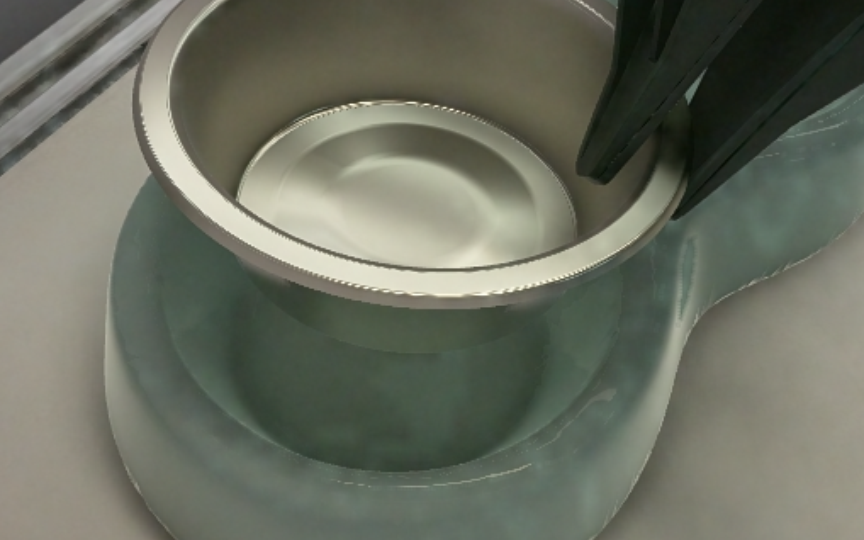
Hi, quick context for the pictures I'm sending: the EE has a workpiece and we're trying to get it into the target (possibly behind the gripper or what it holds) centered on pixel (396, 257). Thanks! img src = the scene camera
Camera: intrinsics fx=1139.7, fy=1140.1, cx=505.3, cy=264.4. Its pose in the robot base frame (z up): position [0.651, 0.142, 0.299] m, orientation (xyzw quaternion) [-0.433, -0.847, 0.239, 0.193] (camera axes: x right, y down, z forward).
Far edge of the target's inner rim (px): (410, 87)

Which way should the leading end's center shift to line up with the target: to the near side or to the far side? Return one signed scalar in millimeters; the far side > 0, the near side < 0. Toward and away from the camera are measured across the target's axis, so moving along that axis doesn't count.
-8

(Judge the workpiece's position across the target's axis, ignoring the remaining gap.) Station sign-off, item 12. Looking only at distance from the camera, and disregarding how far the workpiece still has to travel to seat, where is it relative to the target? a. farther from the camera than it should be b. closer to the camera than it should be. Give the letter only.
a
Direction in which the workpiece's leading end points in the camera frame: [-0.14, 0.67, 0.73]

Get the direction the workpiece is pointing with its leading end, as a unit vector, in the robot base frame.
[0.11, 0.05, -0.99]

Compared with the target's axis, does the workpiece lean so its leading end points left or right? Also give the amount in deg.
Left, 1.2°
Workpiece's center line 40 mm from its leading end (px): (422, 99)

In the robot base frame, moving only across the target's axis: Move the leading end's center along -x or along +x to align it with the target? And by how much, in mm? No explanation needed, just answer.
+x, 8 mm
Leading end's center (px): (409, 215)

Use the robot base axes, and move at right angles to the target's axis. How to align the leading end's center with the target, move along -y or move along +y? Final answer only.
+y
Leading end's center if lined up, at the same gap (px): (397, 239)
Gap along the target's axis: 8 mm
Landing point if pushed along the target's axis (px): (407, 233)
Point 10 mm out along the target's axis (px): (397, 235)

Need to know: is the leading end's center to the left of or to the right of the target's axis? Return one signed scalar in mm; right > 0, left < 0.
3

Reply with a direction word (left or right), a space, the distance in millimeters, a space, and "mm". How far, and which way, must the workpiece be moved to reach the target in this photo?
left 3 mm

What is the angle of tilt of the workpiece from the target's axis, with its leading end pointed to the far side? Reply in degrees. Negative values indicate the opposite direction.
-7.1

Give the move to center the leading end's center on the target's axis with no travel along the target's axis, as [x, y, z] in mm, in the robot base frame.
[8.4, 2.3, 0.0]
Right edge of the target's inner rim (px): (626, 275)
